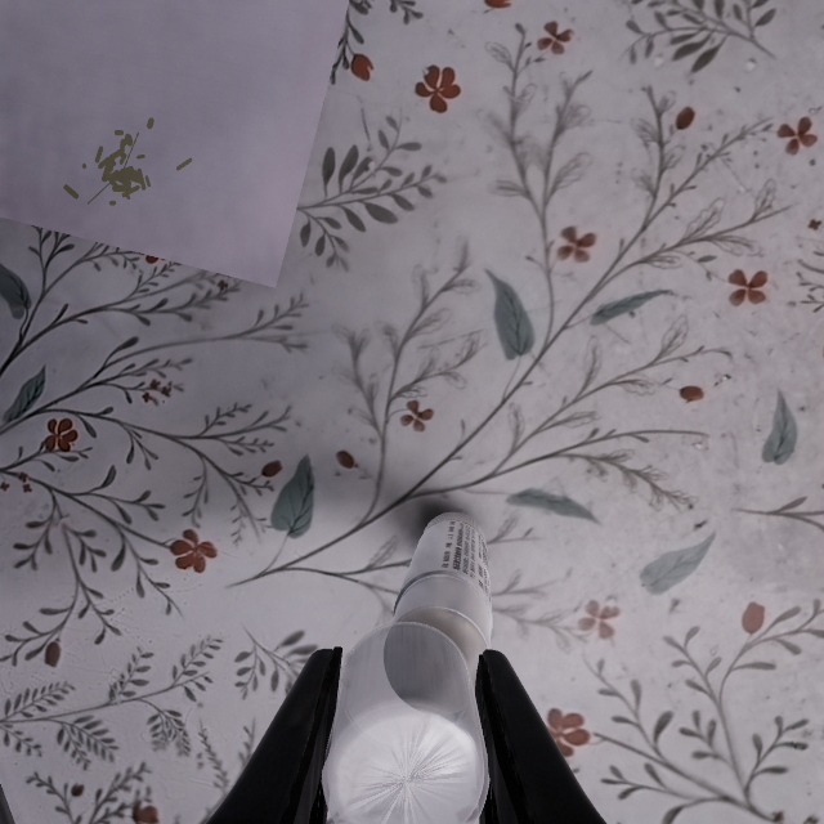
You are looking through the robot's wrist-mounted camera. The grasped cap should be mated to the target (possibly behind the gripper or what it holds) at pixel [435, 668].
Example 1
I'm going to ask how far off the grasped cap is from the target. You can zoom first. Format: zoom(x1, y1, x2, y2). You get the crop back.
zoom(270, 600, 490, 820)
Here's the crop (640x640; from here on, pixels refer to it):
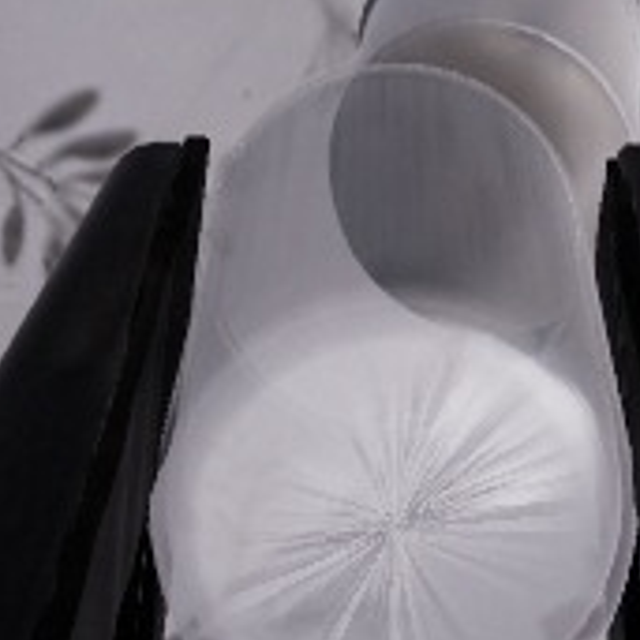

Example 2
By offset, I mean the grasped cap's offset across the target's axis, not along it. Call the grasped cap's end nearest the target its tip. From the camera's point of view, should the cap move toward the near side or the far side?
Toward the near side.

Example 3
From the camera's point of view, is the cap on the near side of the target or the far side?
The far side.

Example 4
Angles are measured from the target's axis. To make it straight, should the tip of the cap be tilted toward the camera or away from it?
The tip should be tilted 2° toward the camera.

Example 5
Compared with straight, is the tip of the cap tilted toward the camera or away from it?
The tip is tilted 2° away from the camera.

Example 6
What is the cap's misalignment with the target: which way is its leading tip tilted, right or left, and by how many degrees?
Left, 8 degrees

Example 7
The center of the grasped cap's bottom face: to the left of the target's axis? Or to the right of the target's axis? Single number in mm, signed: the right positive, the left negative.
-5.2
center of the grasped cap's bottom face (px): (393, 251)
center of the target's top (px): (479, 200)
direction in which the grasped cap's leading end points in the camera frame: [-0.02, -0.03, 1.00]
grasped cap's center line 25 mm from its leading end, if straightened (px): (327, 525)
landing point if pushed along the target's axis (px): (405, 200)
